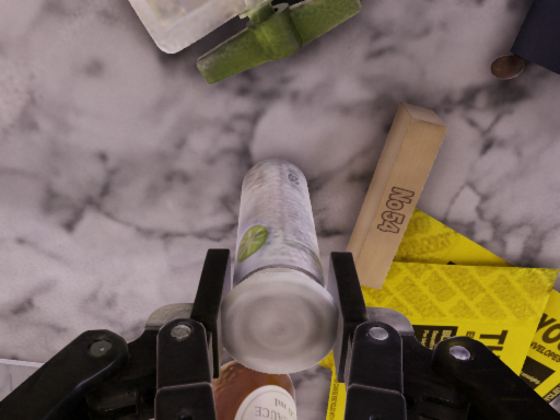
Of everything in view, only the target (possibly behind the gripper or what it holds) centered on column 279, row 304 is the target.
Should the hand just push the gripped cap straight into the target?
No. Move the gripped cap 1.5 mm away from the viewer. Then slide it straight in.
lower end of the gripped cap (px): (278, 305)
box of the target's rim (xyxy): [233, 266, 324, 338]
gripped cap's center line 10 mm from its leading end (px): (278, 327)
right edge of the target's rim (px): (324, 302)
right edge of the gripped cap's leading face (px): (324, 304)
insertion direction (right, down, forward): [-0.02, -0.47, 0.88]
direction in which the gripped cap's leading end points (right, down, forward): [0.00, -0.45, 0.89]
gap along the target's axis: 2.7 mm
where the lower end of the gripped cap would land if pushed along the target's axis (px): (278, 300)
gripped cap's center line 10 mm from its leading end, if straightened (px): (279, 328)
